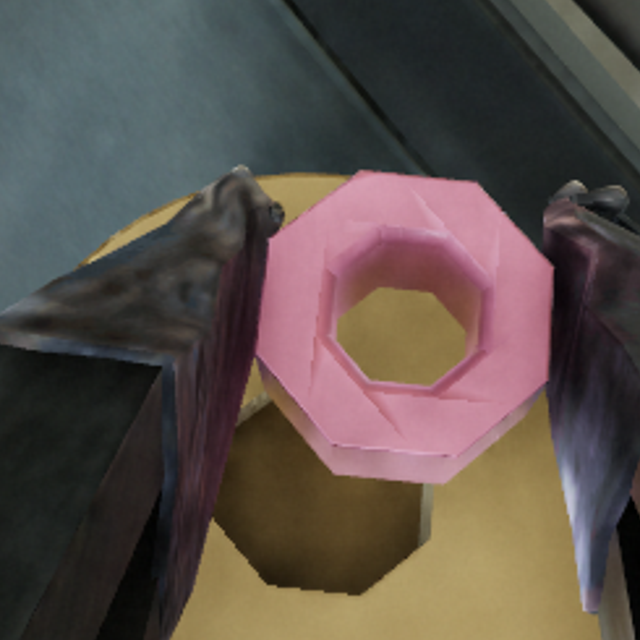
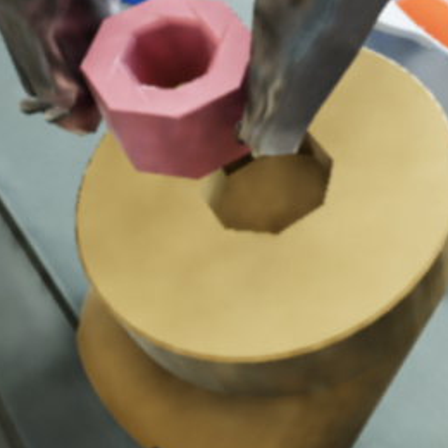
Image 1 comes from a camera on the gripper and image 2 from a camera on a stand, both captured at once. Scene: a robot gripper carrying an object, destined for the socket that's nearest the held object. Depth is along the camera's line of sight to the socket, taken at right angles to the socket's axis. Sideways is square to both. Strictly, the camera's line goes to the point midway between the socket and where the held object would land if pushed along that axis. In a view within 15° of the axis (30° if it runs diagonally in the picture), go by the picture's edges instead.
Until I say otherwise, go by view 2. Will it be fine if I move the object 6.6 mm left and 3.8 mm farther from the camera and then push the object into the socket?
No. That move goes the wrong way. Swing the object's tail end 5 degrees left, pivoting on its leading end. Shift the object 6.6 mm right and 3.8 mm farther from the camera. Then push it straight in.
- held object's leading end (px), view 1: (399, 354)
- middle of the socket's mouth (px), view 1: (324, 482)
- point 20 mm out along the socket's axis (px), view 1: (343, 445)
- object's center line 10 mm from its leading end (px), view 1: (404, 320)
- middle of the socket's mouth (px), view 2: (267, 177)
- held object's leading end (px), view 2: (191, 117)
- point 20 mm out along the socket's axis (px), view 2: (236, 100)
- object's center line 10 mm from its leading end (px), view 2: (174, 68)
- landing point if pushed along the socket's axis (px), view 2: (236, 210)
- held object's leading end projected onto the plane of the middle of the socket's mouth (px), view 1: (365, 417)
